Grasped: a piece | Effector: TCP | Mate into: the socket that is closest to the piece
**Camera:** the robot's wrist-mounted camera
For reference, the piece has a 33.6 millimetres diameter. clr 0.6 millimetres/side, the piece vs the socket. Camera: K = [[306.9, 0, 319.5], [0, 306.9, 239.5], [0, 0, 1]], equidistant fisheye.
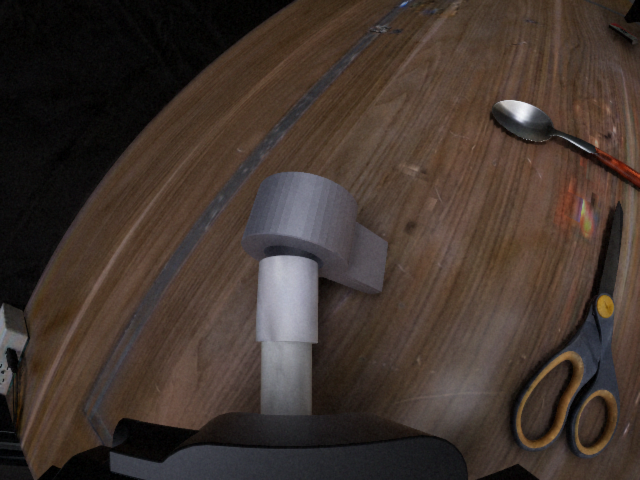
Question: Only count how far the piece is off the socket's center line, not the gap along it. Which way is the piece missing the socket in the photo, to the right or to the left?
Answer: It's missing it to the left.

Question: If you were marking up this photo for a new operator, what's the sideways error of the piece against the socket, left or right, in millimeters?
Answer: Left, 1.9 mm

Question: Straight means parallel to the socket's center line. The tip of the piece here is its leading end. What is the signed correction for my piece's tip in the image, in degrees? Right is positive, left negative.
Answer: 12°
